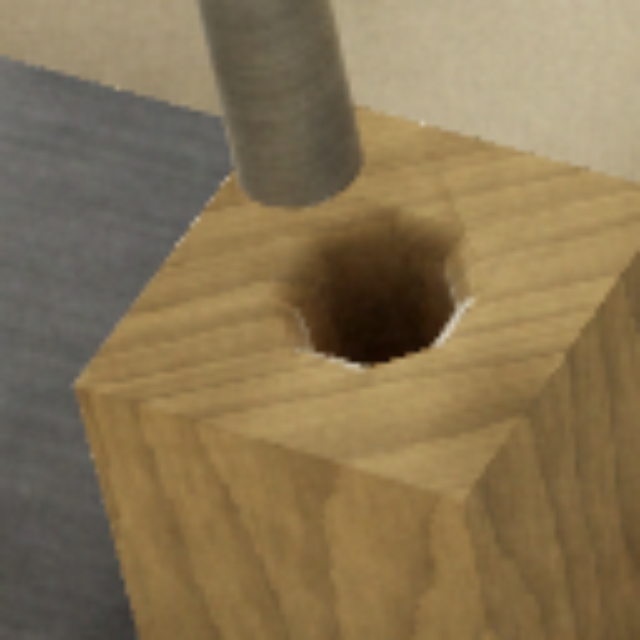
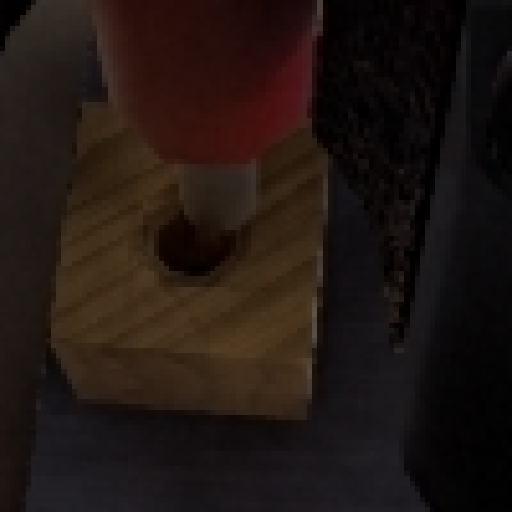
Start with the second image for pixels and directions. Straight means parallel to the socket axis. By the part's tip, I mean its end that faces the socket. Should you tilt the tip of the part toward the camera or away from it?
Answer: toward
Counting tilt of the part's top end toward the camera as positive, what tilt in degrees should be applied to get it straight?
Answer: -1.5°
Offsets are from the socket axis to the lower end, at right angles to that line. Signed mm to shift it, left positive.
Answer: 3 mm
